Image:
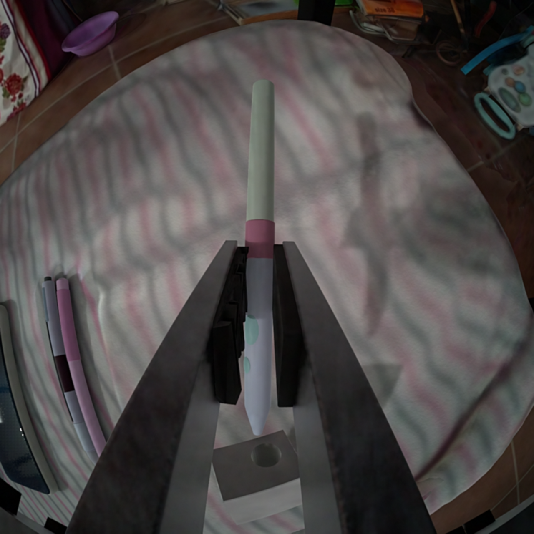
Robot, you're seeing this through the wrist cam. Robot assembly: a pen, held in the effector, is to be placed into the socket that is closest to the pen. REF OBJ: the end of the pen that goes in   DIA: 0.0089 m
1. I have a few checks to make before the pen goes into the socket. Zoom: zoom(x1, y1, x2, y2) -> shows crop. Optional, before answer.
zoom(180, 350, 330, 500)
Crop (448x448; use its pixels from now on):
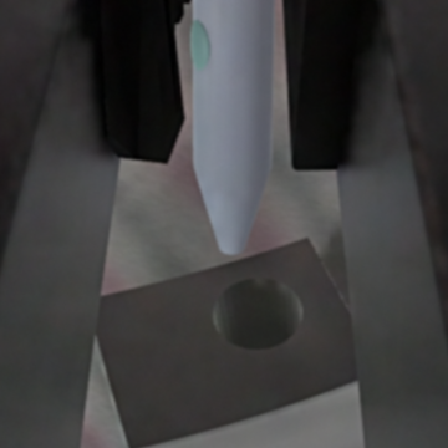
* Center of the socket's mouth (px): (257, 313)
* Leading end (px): (232, 248)
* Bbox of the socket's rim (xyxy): [213, 278, 302, 349]
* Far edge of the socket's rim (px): (252, 278)
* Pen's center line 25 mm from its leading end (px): (233, 63)
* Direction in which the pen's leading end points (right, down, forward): [-0.02, 1.00, -0.04]
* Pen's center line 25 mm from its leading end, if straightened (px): (212, 111)
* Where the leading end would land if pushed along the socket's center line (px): (240, 300)
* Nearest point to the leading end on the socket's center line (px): (251, 261)
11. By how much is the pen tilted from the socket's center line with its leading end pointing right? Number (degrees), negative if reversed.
-6
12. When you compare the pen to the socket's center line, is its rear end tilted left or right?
Right
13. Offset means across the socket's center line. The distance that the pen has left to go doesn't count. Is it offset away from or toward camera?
Away
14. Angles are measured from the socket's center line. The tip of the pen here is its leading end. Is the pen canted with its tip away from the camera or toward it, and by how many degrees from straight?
Tip toward the camera, 21°
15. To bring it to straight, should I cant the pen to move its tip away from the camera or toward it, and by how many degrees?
Tip away from the camera, 21°
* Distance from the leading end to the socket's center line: 0.31 cm
